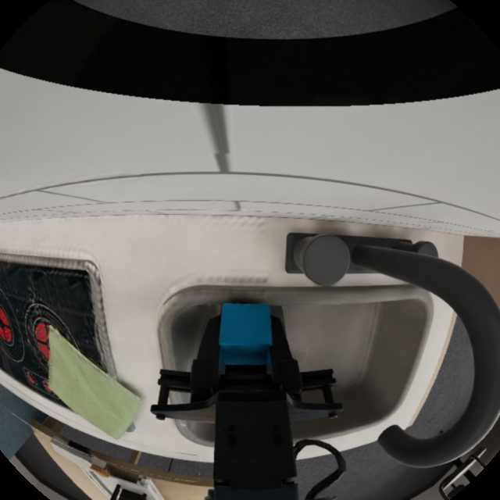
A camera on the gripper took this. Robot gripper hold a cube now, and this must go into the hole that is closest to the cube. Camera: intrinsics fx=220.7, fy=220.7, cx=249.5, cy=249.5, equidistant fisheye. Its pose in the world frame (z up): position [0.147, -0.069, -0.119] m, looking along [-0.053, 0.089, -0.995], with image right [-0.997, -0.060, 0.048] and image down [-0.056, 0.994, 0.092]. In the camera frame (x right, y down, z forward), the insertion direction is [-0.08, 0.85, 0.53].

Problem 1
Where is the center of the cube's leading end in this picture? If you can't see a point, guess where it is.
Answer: (244, 345)
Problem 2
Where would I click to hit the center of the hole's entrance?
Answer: (253, 351)
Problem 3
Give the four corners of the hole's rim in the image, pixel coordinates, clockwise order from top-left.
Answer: (231, 331), (275, 333), (278, 372), (228, 370)
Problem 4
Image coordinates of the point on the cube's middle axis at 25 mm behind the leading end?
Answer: (246, 327)
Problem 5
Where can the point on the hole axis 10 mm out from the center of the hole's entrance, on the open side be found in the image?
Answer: (255, 343)
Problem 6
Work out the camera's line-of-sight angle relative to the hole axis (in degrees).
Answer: 32°
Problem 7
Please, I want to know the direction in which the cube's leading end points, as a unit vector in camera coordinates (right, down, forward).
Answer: [-0.06, 0.79, 0.61]
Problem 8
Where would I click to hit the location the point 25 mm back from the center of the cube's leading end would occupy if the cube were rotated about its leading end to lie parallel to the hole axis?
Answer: (247, 324)
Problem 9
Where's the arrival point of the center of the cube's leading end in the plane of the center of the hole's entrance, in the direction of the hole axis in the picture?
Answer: (244, 350)
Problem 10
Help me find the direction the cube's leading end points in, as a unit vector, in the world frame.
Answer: [-0.01, 0.84, -0.54]
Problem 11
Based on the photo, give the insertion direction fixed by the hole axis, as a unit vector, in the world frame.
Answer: [0.00, 0.89, -0.45]
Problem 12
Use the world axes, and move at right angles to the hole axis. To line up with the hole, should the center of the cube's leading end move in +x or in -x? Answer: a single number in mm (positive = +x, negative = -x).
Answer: -7
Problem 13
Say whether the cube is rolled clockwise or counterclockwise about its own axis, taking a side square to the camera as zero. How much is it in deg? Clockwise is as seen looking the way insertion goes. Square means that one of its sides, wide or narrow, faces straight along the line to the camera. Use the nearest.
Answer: counterclockwise, 4°
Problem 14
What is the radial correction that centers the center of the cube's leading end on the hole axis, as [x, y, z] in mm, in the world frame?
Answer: [-6.9, 0.1, 0.3]
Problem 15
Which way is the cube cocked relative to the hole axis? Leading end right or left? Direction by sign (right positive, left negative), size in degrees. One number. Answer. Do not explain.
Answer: 0
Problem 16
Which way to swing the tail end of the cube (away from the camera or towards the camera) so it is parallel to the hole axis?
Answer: away
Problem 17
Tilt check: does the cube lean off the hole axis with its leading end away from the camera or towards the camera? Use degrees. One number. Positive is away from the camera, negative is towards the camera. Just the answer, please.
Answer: 6
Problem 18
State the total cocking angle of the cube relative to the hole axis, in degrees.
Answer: 6°
